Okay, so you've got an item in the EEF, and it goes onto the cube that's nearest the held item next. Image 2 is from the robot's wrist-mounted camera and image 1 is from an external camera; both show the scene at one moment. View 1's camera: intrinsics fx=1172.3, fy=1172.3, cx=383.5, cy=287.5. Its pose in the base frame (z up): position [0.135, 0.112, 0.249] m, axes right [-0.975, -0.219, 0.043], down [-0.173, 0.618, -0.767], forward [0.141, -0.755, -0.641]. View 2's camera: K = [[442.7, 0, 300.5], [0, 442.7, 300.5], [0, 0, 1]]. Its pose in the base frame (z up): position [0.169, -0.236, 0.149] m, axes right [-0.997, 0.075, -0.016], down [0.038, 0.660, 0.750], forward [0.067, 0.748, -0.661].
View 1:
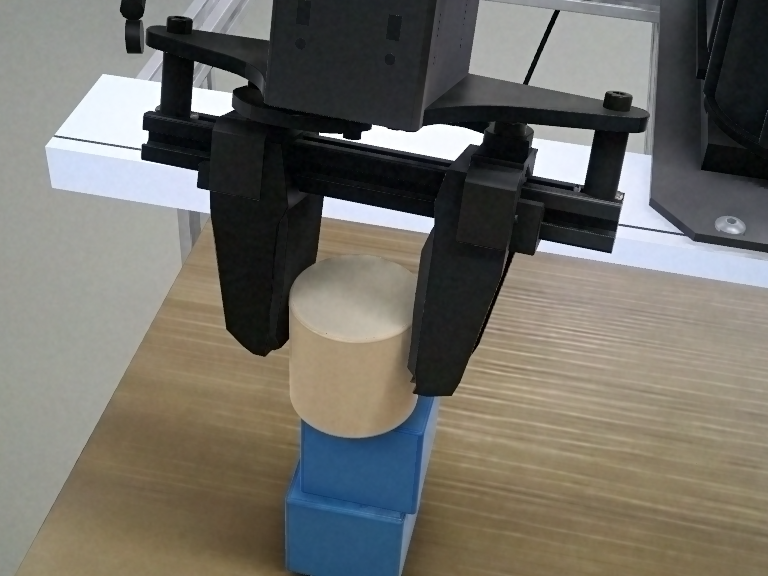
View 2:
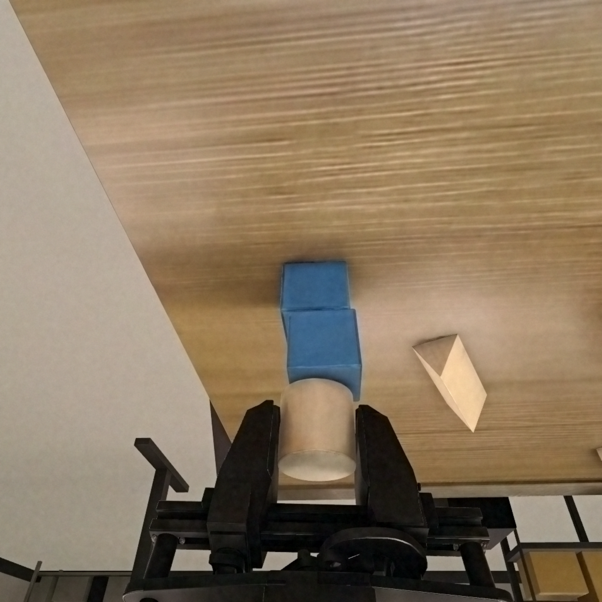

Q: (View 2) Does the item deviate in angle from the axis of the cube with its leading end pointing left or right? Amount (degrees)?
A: 1° right
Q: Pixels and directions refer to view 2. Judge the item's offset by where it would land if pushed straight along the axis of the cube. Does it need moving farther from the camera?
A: No.
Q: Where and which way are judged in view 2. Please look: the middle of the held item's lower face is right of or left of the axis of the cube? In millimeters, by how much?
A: 3.4 mm left
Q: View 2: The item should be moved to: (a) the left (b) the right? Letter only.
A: b
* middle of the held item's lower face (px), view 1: (354, 392)
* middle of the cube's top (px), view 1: (375, 380)
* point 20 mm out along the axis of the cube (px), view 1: (379, 315)
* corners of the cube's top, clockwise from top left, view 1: (330, 330), (447, 351), (424, 435), (298, 410)
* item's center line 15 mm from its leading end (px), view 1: (355, 343)
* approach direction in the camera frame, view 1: [-0.04, 0.77, 0.64]
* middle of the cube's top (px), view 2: (325, 385)
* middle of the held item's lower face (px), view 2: (316, 396)
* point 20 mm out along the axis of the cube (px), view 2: (326, 433)
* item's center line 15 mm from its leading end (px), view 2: (316, 431)
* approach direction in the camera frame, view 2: [0.02, -0.75, 0.66]
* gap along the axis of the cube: 1.2 mm
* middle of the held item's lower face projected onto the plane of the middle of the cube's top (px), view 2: (316, 394)
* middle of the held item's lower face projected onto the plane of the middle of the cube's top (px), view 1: (353, 395)
